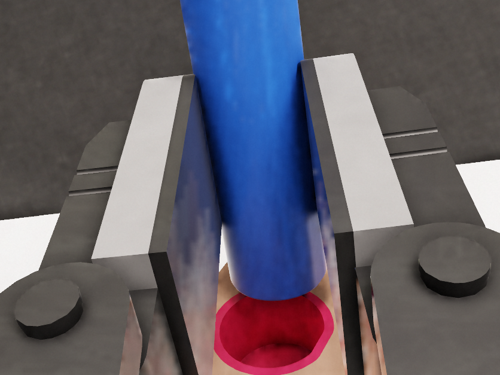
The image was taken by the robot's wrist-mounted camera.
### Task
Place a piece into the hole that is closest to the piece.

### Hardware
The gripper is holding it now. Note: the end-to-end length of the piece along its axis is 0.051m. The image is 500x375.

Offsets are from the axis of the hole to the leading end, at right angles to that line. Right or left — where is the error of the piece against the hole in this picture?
Right
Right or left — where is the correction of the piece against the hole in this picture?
Left
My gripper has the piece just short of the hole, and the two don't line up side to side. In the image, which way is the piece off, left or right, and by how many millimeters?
Right, 2.2 mm
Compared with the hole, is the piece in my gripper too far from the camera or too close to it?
It's too far from the camera.
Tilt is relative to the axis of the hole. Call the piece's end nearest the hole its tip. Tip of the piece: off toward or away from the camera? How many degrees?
Toward, 6°
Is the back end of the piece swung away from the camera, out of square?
Yes
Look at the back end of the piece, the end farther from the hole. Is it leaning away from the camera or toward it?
Away
